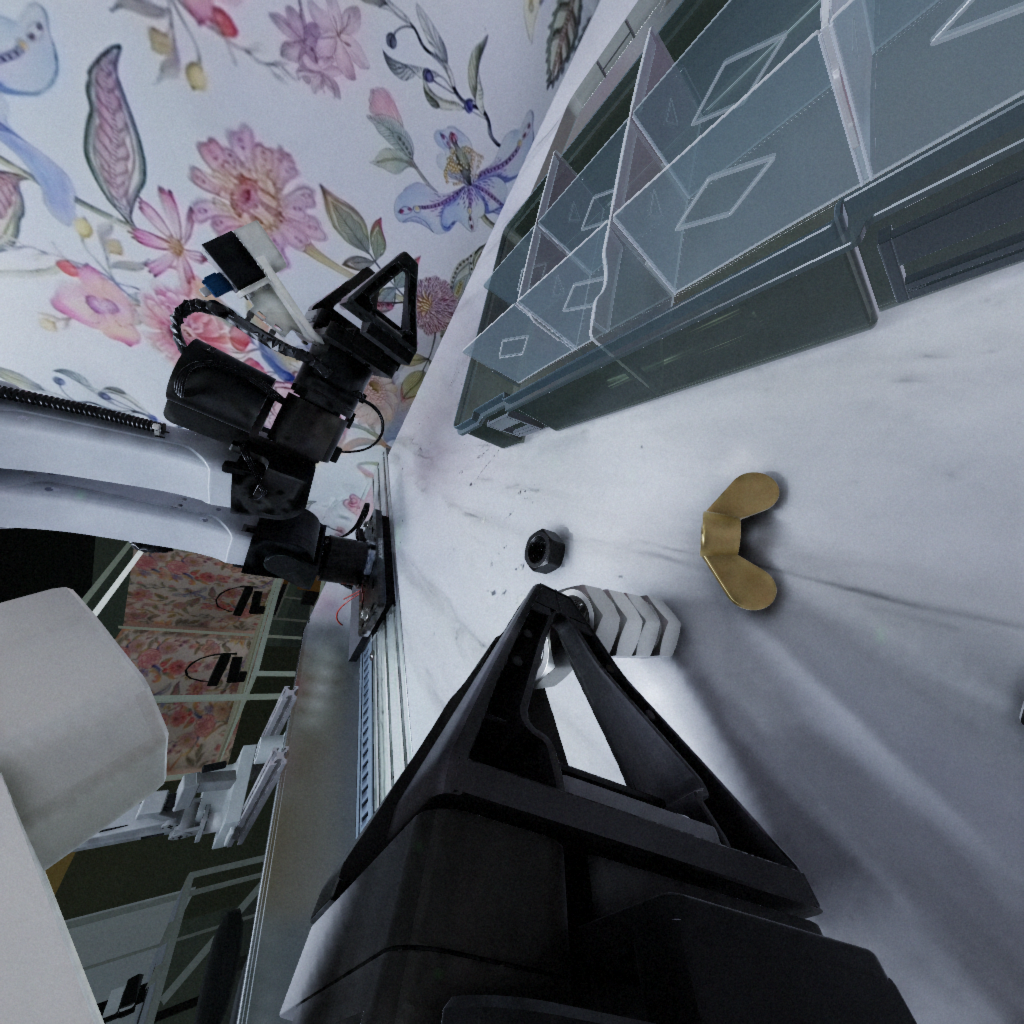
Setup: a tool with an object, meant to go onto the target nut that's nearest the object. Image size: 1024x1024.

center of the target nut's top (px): (569, 619)
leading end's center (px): (552, 644)
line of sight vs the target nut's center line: 44 degrees
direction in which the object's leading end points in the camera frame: [0.80, 0.18, 0.57]
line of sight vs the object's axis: 47 degrees
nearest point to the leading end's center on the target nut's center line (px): (565, 618)
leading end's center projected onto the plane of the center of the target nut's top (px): (556, 644)
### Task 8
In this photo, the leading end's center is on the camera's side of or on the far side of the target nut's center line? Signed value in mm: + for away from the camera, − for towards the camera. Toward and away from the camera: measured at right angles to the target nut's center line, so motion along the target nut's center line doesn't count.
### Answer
+5.8
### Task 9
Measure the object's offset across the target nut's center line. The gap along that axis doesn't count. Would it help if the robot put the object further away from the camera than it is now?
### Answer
No
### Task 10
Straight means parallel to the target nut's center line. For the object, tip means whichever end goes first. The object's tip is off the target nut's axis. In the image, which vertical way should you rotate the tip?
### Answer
Down
